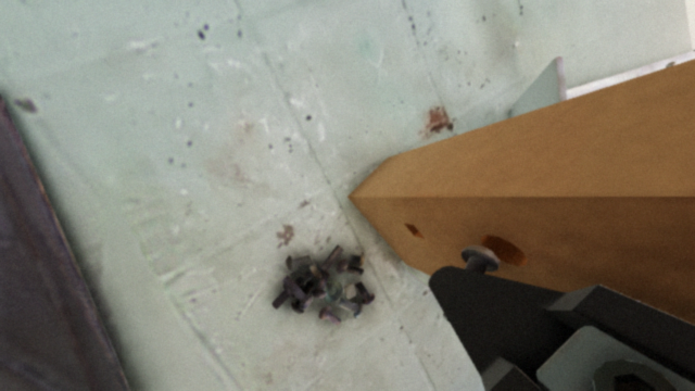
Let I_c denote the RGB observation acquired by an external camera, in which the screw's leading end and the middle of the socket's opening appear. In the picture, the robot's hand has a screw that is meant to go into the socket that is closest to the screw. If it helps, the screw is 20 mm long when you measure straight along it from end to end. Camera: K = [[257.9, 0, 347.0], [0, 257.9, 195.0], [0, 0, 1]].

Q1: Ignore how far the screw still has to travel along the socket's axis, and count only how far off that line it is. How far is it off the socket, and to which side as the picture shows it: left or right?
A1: 3.3 mm to the left
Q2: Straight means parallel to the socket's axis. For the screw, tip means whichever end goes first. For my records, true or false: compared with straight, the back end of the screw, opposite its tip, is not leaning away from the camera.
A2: True
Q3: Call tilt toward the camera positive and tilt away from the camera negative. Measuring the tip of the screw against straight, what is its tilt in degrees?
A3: -9°
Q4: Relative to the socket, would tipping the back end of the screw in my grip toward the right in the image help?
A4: No
